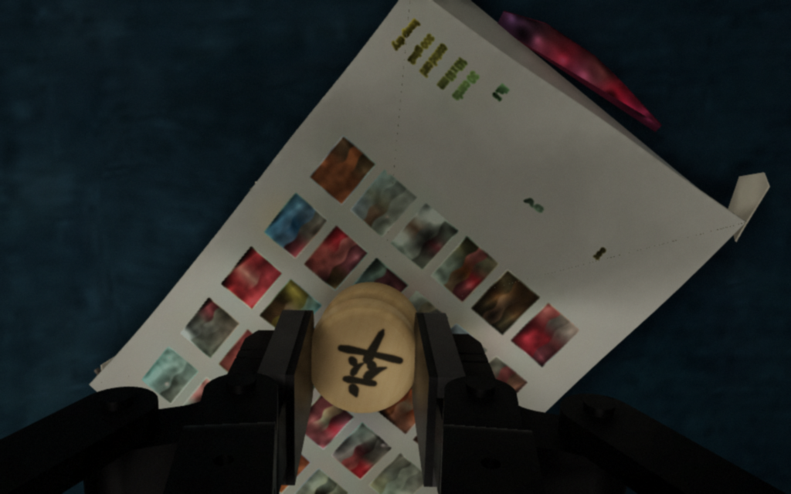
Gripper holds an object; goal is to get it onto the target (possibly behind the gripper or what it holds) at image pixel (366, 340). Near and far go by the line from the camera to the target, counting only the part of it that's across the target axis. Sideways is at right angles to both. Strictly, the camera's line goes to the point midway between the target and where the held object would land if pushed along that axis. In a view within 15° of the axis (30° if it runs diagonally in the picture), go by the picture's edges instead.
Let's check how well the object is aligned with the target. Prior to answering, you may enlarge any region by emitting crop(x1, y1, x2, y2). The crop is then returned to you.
crop(270, 260, 440, 430)
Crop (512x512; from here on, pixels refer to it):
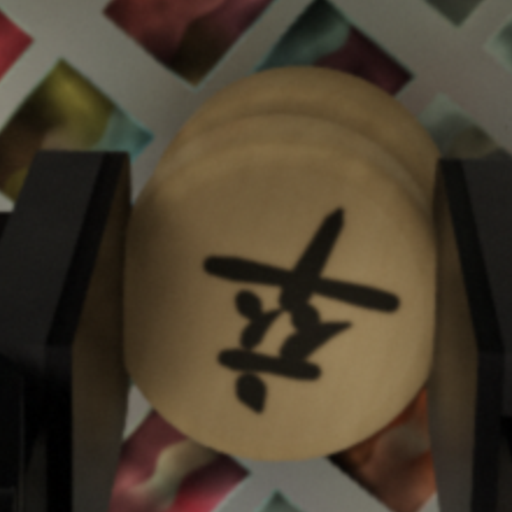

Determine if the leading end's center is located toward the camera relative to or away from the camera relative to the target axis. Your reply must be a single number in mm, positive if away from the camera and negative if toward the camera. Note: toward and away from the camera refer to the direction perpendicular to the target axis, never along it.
0

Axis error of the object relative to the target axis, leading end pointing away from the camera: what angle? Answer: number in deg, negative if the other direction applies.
7

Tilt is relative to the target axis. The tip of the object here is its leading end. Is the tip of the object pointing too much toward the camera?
No

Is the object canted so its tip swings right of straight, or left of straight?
Left

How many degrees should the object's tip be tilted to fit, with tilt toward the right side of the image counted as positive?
8°

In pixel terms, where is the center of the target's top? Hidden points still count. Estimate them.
(289, 242)

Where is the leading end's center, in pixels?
(281, 265)

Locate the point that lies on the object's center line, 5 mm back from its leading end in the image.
(280, 286)

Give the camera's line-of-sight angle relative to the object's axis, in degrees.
19°

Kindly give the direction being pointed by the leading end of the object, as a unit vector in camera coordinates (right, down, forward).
[-0.03, -0.18, 0.98]

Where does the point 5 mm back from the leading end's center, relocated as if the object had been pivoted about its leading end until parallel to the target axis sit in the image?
(269, 289)

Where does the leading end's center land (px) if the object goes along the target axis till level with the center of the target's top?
(294, 239)
